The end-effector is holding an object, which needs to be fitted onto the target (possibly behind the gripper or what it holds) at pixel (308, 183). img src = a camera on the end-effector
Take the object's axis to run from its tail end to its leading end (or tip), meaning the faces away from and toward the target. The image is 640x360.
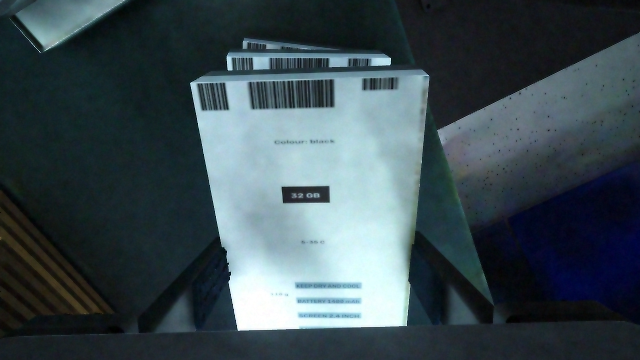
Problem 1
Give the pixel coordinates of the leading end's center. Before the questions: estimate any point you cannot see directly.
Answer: x=319, y=221
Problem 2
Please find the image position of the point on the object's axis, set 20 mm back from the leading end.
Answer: x=316, y=244
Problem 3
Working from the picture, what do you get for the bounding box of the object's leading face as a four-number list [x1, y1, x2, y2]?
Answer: [210, 64, 416, 328]
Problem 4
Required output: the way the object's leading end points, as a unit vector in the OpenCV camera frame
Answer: [0.05, -0.44, 0.90]
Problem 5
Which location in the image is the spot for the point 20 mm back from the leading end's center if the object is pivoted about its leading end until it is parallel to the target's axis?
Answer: x=324, y=245
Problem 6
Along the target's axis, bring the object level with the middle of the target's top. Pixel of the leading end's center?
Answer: x=309, y=178
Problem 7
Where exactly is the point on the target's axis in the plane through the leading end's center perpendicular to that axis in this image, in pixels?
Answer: x=318, y=226
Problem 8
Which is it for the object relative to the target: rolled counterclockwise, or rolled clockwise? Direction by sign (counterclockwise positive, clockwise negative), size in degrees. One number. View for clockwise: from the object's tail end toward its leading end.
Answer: +4
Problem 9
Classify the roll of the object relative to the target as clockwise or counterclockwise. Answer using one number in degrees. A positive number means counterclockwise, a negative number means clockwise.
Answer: +4
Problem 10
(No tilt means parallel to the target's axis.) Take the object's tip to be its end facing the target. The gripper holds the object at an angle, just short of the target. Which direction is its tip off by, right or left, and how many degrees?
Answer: Right, 10 degrees
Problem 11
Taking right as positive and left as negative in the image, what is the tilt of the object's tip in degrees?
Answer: 10°
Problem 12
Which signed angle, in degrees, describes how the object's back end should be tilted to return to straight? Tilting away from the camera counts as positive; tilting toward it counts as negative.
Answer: +5°
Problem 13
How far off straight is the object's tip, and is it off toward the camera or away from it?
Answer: 5°, away from the camera
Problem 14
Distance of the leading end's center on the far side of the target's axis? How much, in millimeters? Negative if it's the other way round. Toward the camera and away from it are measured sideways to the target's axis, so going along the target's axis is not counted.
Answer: -3.4
